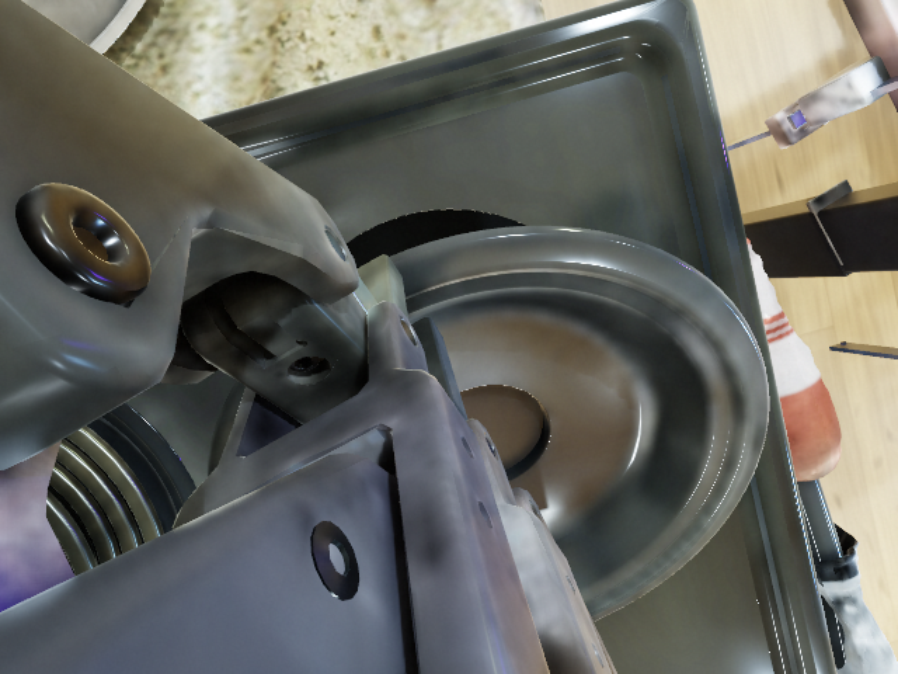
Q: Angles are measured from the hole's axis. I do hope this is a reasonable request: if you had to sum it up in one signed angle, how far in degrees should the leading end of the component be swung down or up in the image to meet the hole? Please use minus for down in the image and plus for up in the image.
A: -25.9°

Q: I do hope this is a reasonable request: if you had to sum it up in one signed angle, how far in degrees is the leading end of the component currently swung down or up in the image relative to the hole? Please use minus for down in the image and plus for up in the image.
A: +25.9°

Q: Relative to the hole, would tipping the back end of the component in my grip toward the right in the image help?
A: No

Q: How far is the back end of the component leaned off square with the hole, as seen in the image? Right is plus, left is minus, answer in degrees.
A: 8.5°

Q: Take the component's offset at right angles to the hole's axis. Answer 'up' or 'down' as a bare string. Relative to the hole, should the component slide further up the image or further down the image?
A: up

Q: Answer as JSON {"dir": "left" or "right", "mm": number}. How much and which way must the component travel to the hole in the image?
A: {"dir": "left", "mm": 11.3}

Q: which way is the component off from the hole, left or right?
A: right
